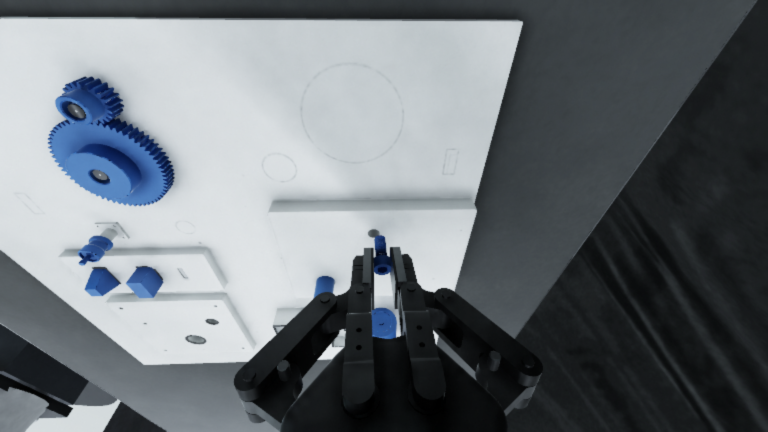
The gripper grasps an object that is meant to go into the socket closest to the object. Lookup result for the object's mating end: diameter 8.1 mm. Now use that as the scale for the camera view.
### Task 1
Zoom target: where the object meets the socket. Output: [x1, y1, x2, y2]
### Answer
[330, 200, 430, 300]
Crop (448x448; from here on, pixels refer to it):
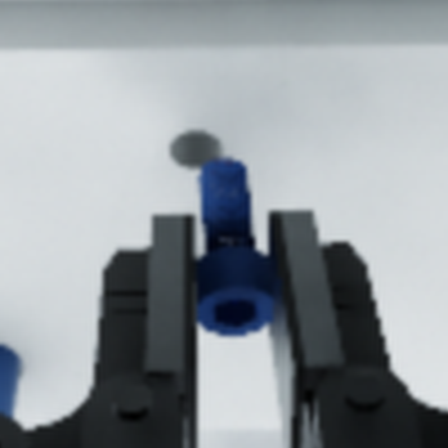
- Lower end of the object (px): (222, 172)
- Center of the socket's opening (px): (196, 150)
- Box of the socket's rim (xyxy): [169, 131, 222, 169]
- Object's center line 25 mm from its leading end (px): (234, 296)
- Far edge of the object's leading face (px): (222, 188)
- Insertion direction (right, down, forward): [-0.03, -0.66, 0.75]
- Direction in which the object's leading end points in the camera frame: [-0.08, -0.69, 0.72]
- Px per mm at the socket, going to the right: 5.9
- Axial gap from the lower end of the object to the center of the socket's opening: 8 mm
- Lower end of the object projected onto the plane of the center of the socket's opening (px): (221, 140)

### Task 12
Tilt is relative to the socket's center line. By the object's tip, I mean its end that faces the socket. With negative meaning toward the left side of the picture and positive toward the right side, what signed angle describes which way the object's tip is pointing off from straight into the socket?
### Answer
-3°

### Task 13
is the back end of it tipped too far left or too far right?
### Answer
right

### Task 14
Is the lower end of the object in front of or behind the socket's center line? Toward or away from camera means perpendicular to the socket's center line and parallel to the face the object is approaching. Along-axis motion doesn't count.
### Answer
In front

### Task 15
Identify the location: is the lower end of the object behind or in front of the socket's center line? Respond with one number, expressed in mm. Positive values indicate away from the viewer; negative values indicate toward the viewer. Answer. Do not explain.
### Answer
-2
